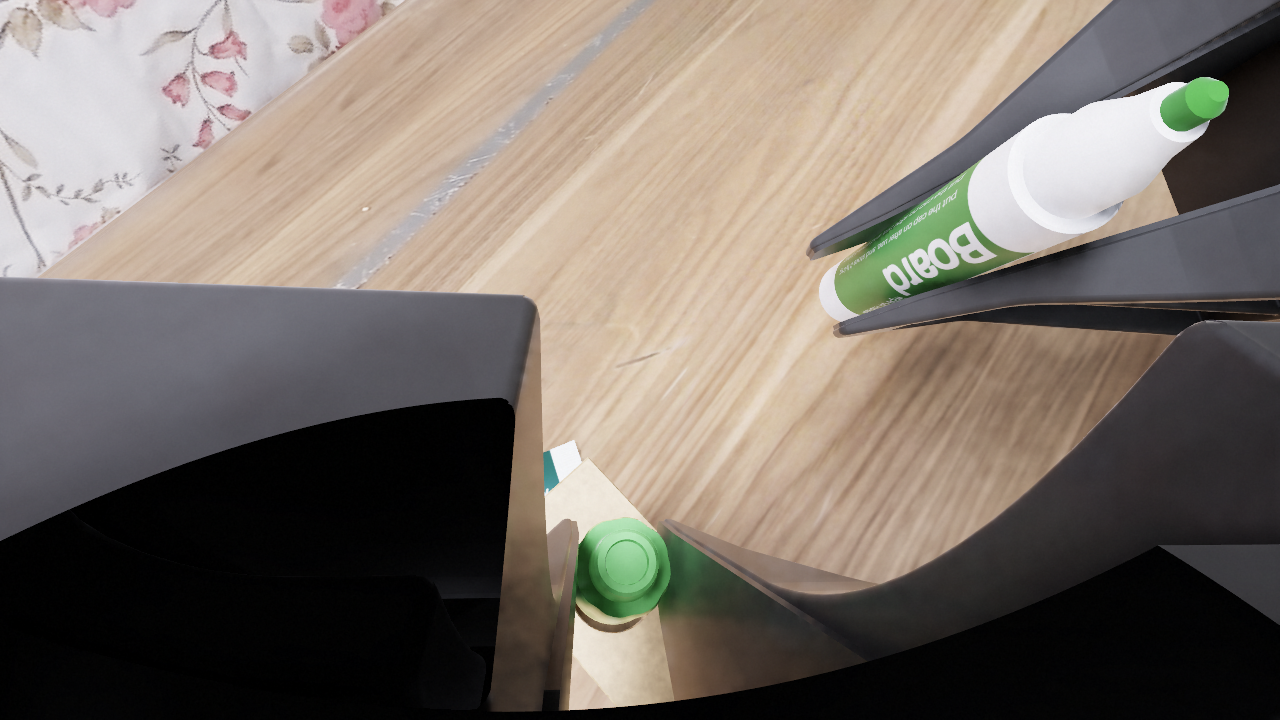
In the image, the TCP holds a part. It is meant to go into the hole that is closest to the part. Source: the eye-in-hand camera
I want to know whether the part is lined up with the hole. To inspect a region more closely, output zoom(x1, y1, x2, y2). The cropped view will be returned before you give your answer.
zoom(530, 500, 700, 670)
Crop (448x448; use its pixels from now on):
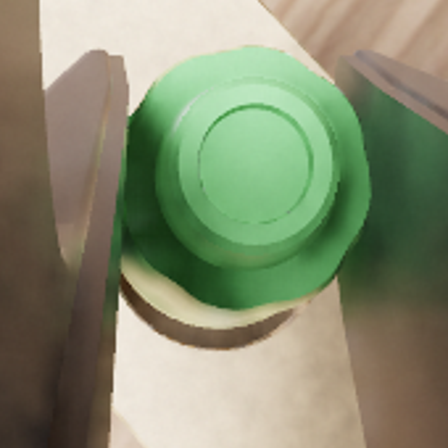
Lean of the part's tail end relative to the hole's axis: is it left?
no
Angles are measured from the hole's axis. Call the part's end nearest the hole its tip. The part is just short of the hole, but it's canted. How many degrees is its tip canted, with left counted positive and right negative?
+4°
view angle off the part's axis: 7°
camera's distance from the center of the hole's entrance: 17.1 cm
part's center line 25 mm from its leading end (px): (252, 167)
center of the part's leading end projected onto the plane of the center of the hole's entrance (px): (215, 225)
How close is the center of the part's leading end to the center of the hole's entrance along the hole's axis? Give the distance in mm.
Can't tell exactly from nearly end-on: roughly 18 to 37 mm. A side view would help.
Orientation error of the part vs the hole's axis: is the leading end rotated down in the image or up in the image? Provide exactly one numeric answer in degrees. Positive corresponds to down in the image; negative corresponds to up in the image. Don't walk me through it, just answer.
+2
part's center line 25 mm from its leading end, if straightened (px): (226, 178)
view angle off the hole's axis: 3°
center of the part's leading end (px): (220, 204)
